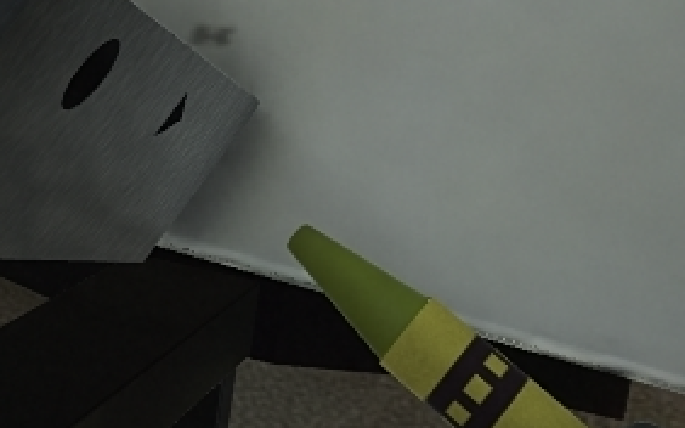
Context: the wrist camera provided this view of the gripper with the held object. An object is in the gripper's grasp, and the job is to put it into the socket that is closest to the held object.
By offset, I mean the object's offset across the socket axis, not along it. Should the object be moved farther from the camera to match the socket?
No
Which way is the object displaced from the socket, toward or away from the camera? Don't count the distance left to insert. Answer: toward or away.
away
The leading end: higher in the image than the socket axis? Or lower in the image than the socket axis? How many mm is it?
Lower, 0.4 mm
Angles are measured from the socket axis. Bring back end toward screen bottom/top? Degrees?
Toward screen top, 3°
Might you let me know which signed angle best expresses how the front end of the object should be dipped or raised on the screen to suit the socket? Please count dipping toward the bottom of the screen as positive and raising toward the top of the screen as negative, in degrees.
+3°
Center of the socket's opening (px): [91, 74]
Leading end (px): [295, 234]
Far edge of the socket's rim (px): [101, 82]
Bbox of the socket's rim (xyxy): [61, 39, 120, 110]
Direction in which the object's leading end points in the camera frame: [-0.76, -0.61, 0.20]
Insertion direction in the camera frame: [-0.80, -0.57, 0.17]
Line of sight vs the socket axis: 72°
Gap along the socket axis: 22.4 mm
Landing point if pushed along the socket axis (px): [112, 95]
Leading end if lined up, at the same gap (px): [287, 223]
